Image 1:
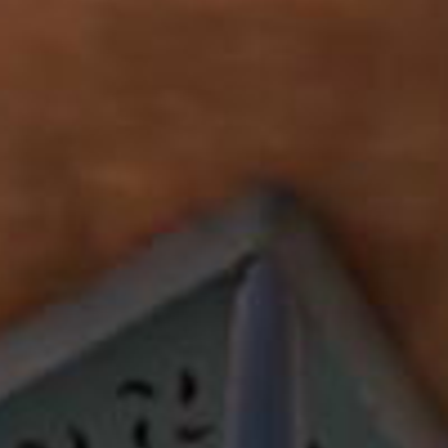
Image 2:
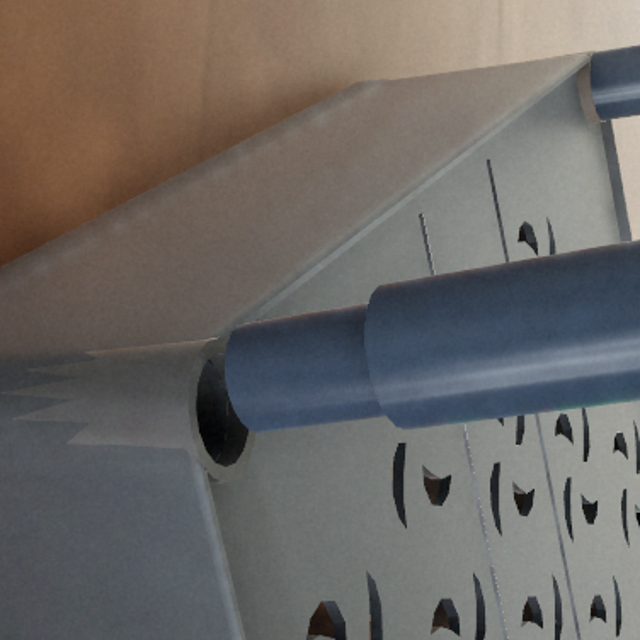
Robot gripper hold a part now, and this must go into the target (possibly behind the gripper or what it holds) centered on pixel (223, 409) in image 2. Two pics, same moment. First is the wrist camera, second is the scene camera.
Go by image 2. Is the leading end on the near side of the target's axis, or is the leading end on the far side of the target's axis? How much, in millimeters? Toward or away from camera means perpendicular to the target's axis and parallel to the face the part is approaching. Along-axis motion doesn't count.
1 mm to the near side
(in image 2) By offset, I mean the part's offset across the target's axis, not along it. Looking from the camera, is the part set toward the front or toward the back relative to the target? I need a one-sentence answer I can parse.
It is set toward the front.
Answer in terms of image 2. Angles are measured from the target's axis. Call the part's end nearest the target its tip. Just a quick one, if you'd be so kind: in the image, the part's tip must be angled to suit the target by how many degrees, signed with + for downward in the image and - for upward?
-4°
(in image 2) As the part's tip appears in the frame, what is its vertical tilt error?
Tip tilted down
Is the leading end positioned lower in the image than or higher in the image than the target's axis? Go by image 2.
higher
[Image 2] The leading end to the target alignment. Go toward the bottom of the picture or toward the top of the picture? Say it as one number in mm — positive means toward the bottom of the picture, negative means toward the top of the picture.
3
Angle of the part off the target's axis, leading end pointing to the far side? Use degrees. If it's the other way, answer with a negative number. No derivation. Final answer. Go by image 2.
2
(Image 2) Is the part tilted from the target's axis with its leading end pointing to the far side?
yes
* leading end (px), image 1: (267, 277)
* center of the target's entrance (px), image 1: (257, 277)
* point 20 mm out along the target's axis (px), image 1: (252, 304)
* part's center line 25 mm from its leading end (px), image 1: (267, 308)
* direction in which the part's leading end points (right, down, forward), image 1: [0.03, -0.43, 0.90]
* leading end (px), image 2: (252, 377)
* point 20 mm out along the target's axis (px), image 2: (384, 399)
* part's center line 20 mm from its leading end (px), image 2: (413, 353)
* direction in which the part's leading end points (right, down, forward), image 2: [-0.86, 0.18, 0.48]
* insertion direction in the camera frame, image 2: [-0.88, 0.11, 0.46]
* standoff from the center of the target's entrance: 5 mm
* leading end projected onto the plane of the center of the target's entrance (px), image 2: (217, 380)
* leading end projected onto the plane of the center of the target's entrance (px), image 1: (268, 271)
